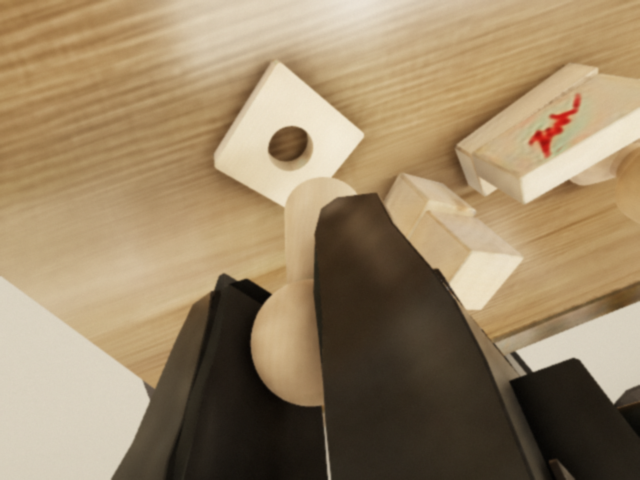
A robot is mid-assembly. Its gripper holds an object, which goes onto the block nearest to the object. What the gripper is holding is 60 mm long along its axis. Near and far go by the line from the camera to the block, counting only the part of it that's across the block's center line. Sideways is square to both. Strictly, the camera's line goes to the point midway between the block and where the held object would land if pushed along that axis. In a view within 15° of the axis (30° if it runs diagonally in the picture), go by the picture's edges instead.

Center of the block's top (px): (291, 150)
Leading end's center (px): (323, 214)
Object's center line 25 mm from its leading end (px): (319, 258)
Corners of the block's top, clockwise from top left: (278, 60), (366, 134), (300, 216), (211, 167)
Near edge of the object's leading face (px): (308, 179)
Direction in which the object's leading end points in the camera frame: [0.05, -0.50, 0.87]
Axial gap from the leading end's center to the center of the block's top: 0.0397 m
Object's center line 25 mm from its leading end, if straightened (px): (349, 267)
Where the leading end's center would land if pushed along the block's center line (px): (298, 163)
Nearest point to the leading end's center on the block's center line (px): (315, 199)

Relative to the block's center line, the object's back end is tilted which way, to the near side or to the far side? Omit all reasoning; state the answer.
Near side

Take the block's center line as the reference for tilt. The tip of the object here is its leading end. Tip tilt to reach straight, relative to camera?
14° toward the camera.

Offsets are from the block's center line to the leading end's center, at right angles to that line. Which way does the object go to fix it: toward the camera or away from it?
Toward the camera, 6.2 mm.

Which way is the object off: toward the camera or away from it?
Away from the camera, 6.2 mm.

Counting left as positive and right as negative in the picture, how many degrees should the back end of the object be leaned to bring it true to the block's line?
-13°

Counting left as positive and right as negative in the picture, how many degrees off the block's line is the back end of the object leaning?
13°
